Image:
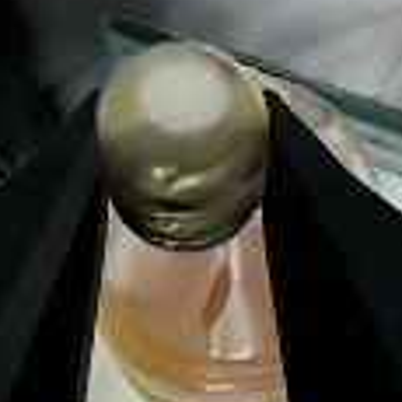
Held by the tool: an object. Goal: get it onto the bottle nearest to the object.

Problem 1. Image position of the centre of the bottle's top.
(240, 118)
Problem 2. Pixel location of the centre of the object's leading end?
(184, 162)
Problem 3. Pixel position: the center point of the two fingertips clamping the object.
(183, 115)
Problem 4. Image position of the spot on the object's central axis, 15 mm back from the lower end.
(183, 126)
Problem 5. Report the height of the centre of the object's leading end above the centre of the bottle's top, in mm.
5.2 mm
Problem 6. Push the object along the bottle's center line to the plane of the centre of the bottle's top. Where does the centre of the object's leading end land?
(183, 172)
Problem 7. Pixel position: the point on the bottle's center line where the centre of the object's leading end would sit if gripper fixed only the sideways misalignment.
(242, 107)
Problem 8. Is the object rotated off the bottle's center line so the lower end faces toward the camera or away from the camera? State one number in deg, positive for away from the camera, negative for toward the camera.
-0.7
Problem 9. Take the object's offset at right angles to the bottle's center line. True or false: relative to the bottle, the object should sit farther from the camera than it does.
True
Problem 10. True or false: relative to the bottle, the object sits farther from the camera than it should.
False
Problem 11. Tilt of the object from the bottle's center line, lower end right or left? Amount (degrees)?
right, 0.6°
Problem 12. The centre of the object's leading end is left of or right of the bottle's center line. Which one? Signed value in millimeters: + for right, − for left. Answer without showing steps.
-9.5
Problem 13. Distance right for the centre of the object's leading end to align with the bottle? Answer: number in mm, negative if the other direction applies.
+9.5
